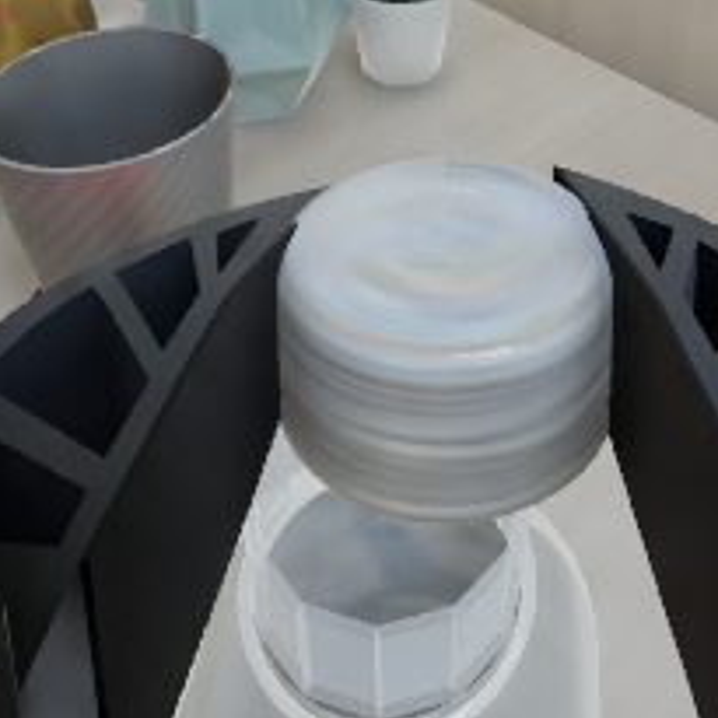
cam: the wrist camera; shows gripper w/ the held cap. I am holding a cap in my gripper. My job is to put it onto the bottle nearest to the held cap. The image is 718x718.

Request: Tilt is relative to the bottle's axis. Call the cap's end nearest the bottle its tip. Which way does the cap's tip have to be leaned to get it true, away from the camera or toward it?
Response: Away
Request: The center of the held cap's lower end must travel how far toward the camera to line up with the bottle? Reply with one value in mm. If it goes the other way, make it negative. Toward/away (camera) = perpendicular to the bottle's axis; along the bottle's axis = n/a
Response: 6.4
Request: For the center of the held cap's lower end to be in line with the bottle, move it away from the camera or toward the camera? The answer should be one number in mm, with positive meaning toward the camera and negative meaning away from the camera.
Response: 6.4
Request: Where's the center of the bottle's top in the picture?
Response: (386, 479)
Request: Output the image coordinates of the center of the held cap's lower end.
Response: (446, 379)
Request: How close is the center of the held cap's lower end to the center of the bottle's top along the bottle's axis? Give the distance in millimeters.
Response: 9.8 mm
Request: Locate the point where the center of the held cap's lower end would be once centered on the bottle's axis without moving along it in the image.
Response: (385, 427)
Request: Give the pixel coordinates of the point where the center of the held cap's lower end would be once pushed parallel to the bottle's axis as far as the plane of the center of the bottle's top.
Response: (445, 430)
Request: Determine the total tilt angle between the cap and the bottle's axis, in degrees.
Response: 9°
